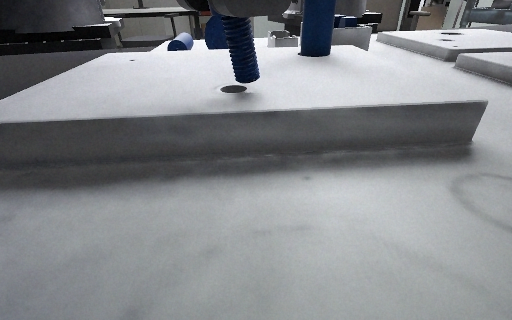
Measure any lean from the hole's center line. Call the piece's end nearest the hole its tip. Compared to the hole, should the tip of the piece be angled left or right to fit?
Left.
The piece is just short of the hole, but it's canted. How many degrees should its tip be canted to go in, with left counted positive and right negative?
+9°
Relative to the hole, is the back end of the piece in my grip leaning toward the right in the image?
No
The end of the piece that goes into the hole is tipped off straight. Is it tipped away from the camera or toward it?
away
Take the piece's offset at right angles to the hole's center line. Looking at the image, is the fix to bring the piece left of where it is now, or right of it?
The fix is to bring it left.
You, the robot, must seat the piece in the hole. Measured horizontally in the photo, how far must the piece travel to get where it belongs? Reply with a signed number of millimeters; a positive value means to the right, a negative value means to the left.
-5.0 mm
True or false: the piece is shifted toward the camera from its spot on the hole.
True
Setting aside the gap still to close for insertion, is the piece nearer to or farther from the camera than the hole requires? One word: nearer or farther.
nearer
